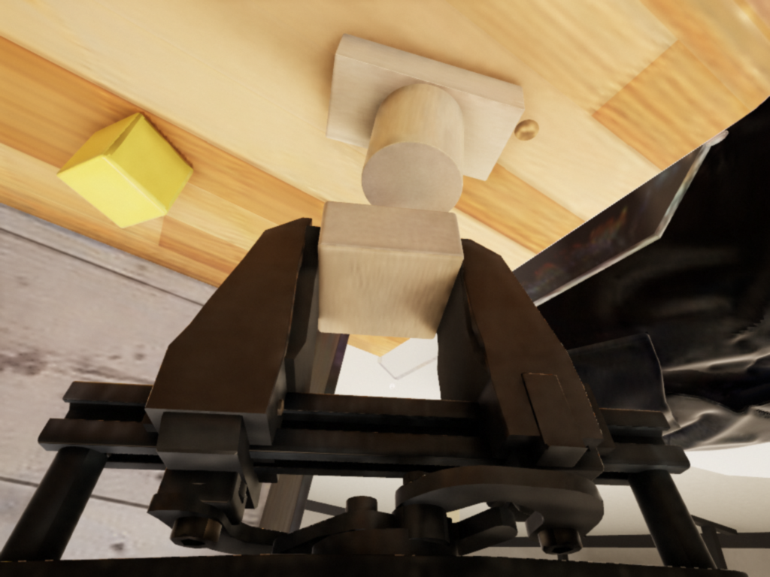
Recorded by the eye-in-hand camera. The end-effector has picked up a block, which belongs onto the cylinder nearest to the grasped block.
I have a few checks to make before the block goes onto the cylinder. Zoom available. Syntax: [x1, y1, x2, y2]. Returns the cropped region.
[280, 80, 550, 350]
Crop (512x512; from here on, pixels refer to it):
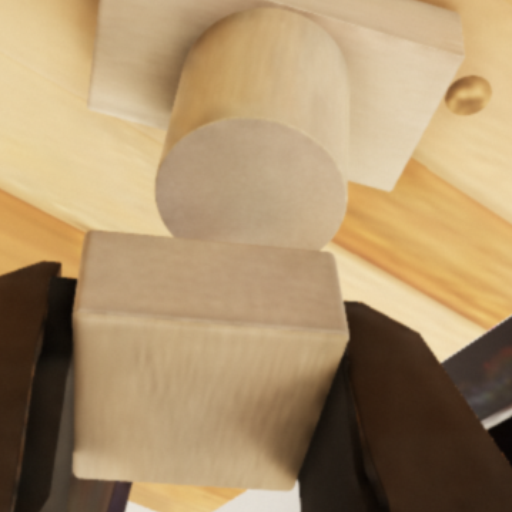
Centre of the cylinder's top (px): (249, 202)
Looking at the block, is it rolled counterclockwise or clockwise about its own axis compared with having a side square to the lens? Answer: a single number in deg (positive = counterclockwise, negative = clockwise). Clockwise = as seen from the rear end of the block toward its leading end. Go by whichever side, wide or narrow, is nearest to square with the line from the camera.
-7
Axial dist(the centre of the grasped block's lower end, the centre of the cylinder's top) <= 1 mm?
No
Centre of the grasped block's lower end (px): (197, 331)
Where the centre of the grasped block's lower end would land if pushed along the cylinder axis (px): (219, 199)
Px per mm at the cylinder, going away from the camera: 5.2
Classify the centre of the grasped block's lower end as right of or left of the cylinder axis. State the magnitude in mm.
Left, 4.5 mm
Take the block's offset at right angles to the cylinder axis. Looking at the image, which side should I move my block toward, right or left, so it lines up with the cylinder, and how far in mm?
Right, 4.5 mm
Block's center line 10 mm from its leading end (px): (197, 387)
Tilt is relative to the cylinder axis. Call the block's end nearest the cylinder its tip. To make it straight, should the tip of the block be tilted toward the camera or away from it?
The tip should be tilted 6° toward the camera.
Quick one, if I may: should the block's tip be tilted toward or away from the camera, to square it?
Toward
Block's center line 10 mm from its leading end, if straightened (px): (187, 391)
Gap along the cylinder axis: 26.8 mm
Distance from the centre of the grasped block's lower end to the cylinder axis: 4.5 mm
